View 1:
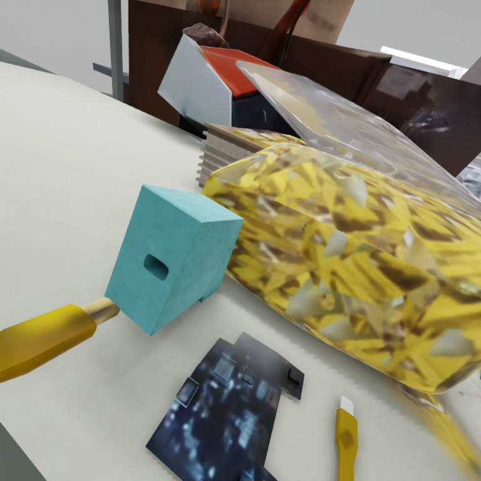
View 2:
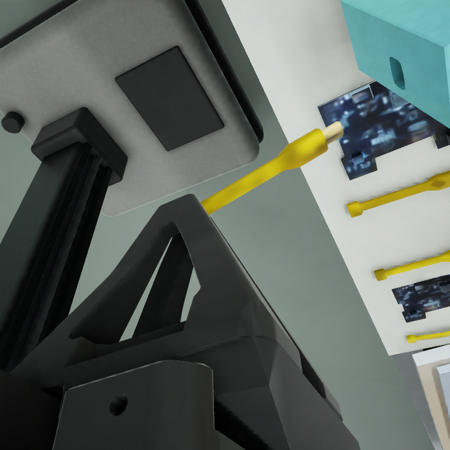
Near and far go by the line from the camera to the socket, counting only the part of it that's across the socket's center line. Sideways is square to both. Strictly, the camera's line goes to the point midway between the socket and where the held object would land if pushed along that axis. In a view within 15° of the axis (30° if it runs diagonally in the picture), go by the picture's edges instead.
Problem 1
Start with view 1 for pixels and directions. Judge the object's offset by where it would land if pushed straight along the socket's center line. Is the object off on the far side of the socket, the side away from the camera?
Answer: No
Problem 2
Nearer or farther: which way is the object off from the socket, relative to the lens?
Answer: Nearer
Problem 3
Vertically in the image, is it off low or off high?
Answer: Low
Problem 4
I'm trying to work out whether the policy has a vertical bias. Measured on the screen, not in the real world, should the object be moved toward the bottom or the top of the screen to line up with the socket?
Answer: Top
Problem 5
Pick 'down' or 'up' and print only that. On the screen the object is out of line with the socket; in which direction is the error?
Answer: down
